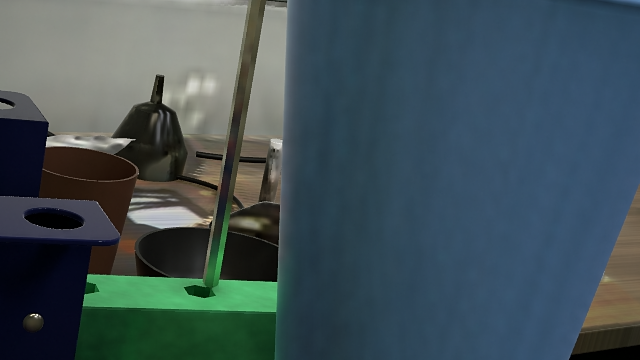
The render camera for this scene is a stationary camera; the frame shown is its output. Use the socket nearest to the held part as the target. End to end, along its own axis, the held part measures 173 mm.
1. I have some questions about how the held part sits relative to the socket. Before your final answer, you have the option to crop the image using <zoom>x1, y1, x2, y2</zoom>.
<zoom>130, 200, 250, 320</zoom>
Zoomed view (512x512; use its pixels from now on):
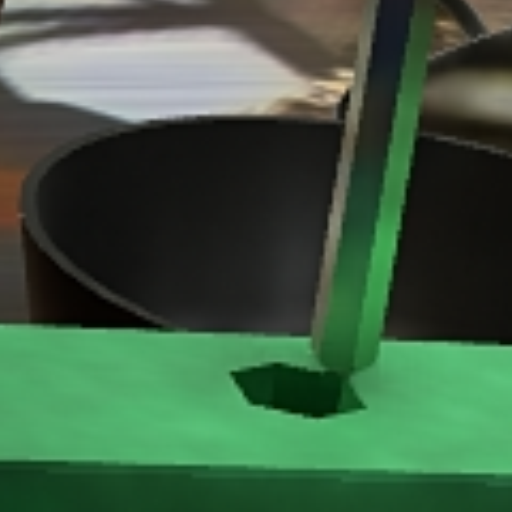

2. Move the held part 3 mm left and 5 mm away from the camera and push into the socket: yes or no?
No. That move goes the wrong way. Tilt the held part's rear end 2° toward the camera, pivoting on its lower end. Move the held part 3 mm left and 5 mm toward the camera. Then guide it straight in.

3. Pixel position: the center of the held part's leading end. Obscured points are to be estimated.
(341, 365)

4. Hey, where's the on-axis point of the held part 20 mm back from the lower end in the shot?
(384, 75)

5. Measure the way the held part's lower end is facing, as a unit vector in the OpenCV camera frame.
[-0.16, 0.96, 0.23]

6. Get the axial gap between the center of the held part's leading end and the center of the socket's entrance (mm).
0 mm

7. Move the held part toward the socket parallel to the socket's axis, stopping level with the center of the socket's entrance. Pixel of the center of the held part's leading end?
(340, 369)
